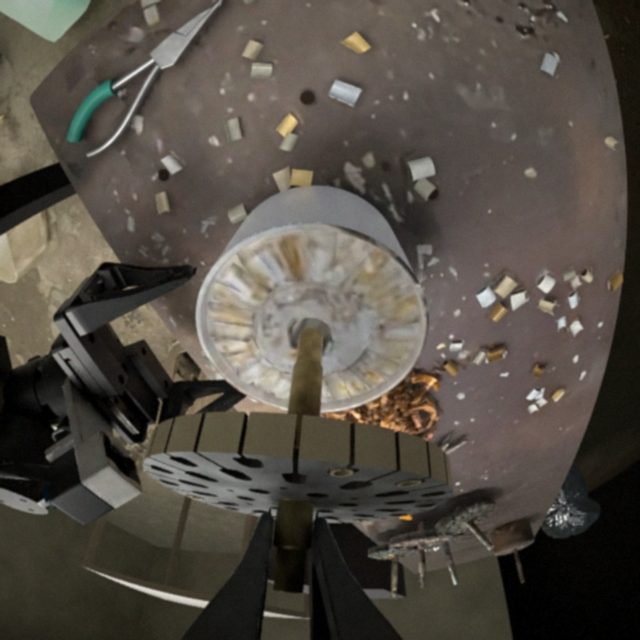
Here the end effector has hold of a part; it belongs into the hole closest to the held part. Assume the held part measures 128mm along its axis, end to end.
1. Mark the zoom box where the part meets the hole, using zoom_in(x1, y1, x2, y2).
zoom_in(250, 280, 380, 410)
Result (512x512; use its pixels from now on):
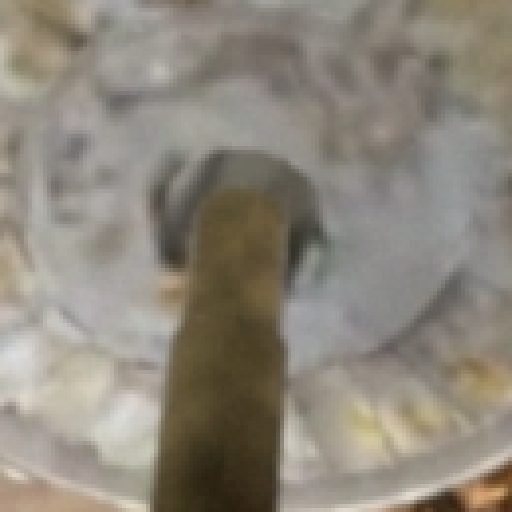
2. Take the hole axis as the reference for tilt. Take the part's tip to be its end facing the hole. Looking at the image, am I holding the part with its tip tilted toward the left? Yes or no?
No
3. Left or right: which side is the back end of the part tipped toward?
Left
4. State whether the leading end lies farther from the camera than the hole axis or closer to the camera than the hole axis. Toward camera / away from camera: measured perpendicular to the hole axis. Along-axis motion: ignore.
closer
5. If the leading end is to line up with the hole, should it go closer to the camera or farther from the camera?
farther
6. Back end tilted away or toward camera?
away
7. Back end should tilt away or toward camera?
toward
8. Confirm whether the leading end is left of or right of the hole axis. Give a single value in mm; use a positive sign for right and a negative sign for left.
0
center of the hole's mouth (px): (241, 223)
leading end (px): (241, 218)
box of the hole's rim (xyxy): [153, 150, 329, 290]
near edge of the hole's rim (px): (245, 150)
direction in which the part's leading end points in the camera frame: [0.06, -0.74, 0.67]
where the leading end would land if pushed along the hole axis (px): (242, 208)
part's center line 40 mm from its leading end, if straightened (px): (228, 429)
